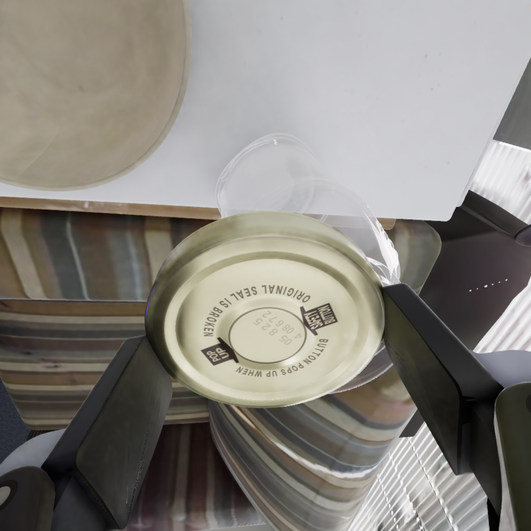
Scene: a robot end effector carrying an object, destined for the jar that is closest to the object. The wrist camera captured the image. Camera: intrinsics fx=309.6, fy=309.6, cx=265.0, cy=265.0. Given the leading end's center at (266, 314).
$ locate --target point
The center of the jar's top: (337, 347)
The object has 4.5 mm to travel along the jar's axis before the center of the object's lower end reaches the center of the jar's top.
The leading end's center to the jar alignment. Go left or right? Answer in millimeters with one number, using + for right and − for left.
19.1
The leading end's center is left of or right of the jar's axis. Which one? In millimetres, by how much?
Left, 19.1 mm
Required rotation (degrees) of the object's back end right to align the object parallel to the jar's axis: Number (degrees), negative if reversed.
5
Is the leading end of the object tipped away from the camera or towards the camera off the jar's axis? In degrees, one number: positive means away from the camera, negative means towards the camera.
2
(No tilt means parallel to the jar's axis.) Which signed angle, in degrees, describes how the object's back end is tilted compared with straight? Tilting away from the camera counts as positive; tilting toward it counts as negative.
-2°
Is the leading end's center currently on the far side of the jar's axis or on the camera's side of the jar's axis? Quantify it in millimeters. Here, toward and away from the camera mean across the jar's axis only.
Camera's side, 29.8 mm
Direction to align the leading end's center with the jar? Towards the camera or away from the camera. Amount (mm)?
Away, 29.8 mm
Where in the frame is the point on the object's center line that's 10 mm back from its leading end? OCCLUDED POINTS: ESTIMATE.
(267, 338)
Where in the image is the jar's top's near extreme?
(323, 288)
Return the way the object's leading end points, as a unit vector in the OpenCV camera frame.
[-0.03, -0.54, 0.84]
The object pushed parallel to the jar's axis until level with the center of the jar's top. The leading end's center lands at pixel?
(264, 304)
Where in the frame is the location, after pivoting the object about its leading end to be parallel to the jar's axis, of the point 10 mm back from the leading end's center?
(270, 338)
